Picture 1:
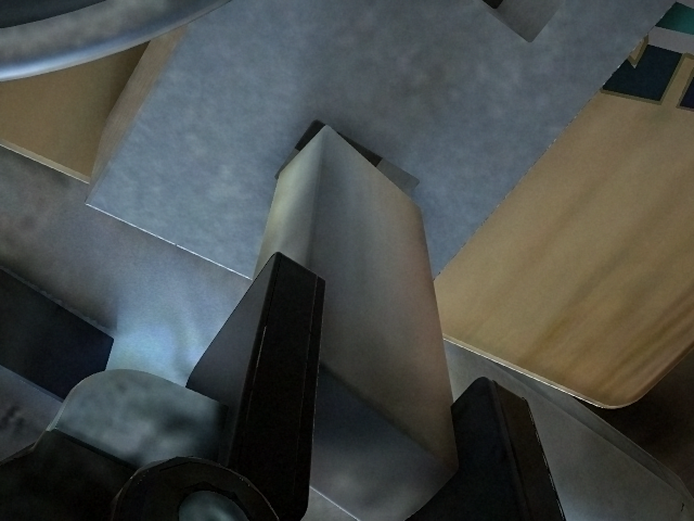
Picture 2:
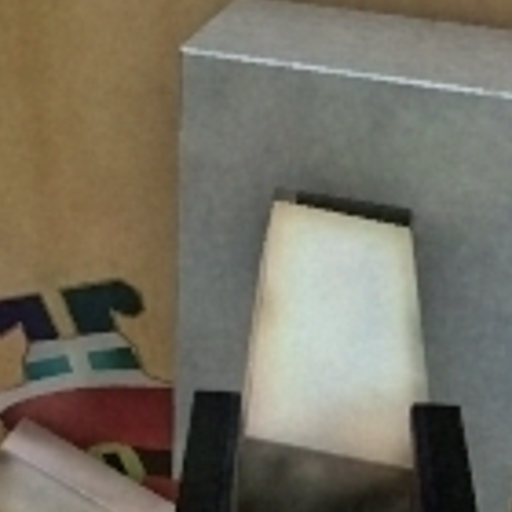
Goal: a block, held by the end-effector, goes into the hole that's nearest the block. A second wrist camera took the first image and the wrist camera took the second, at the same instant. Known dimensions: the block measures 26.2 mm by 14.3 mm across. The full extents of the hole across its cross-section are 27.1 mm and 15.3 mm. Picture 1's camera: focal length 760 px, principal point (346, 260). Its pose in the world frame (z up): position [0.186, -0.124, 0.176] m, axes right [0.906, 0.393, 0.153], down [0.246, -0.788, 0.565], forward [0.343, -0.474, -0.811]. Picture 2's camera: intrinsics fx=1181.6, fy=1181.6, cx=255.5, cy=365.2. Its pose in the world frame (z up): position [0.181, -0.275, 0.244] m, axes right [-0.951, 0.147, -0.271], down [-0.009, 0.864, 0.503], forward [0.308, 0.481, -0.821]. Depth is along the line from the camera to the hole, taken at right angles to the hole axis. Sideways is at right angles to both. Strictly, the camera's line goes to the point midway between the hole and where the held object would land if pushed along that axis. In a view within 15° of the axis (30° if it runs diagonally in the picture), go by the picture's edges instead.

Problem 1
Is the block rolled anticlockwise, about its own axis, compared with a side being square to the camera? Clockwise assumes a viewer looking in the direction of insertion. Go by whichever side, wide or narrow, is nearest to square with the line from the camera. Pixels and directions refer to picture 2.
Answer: No
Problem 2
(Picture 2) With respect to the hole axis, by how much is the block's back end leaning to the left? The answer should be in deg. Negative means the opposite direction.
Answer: -11
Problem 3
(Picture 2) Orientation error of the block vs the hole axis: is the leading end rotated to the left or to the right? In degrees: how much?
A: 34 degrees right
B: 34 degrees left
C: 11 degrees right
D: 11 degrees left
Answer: D
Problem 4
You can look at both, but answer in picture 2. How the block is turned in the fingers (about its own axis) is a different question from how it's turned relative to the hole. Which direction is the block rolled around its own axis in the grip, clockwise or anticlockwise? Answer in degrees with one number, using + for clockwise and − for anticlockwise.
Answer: 9
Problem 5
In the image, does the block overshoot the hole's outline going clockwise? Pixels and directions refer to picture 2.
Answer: Yes.
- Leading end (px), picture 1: (351, 191)
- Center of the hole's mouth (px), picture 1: (348, 179)
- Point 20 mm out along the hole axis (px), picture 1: (365, 230)
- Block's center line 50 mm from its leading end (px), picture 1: (346, 327)
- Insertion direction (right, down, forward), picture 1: [-0.15, -0.56, 0.81]
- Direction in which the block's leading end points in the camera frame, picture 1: [0.02, -0.47, 0.88]
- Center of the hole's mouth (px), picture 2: (338, 234)
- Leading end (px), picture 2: (334, 246)
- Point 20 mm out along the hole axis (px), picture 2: (314, 280)
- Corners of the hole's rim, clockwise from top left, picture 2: (273, 186), (412, 209), (403, 281), (268, 257)
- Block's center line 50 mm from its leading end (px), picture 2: (331, 392)
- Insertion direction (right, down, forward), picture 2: [0.27, -0.50, 0.82]
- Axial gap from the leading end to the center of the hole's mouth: 5.5 mm
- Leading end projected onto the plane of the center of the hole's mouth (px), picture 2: (340, 234)
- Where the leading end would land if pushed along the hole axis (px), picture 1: (346, 178)
